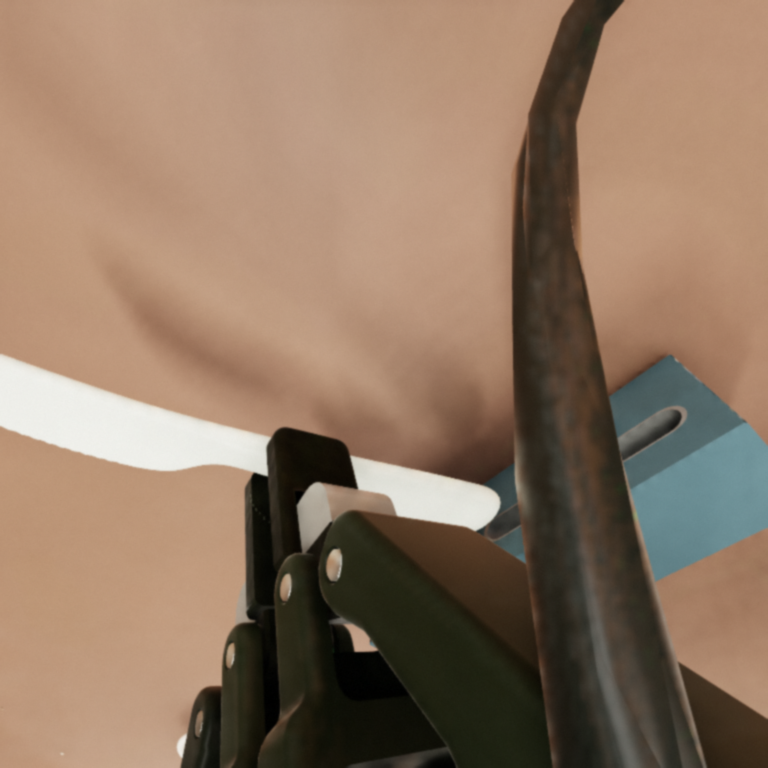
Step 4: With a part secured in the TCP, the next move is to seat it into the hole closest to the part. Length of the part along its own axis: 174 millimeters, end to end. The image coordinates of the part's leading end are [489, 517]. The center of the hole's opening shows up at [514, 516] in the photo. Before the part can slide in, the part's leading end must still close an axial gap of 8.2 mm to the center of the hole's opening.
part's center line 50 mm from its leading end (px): [370, 484]
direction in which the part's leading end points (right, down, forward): [0.83, 0.33, 0.45]
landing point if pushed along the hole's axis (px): [504, 528]
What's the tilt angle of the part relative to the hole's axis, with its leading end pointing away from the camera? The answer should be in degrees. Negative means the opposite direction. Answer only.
8
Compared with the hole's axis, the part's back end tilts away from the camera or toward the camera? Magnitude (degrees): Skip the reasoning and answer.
toward, 8 deg
